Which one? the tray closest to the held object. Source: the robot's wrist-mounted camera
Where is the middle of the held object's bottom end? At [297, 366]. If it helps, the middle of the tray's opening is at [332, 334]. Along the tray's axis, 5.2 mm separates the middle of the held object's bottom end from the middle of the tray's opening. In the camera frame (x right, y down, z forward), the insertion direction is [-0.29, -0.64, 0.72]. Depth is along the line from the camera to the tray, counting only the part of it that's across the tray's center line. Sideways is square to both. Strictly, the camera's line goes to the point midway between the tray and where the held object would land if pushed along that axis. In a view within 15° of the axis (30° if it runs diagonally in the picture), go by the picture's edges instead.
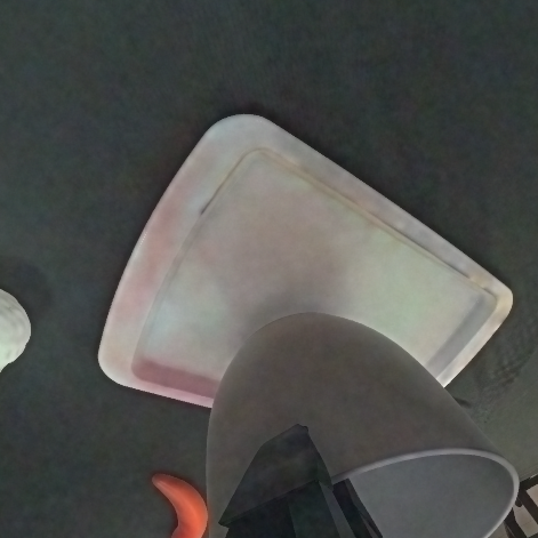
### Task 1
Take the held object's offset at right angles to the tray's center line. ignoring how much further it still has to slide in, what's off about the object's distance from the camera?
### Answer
it's too far
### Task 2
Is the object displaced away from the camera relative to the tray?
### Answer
Yes
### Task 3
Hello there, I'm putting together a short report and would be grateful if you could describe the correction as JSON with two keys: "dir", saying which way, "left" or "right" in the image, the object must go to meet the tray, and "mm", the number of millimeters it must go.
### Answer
{"dir": "right", "mm": 26.0}
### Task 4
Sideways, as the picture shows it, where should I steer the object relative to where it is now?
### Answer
Further right
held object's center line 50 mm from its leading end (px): [324, 433]
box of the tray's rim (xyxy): [115, 128, 507, 437]
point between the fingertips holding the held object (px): [304, 433]
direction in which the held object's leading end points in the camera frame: [-0.27, -0.64, 0.72]
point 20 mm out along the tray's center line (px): [345, 357]
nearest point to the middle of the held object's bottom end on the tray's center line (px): [335, 340]
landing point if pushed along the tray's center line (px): [295, 361]
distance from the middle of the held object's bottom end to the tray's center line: 26.6 mm
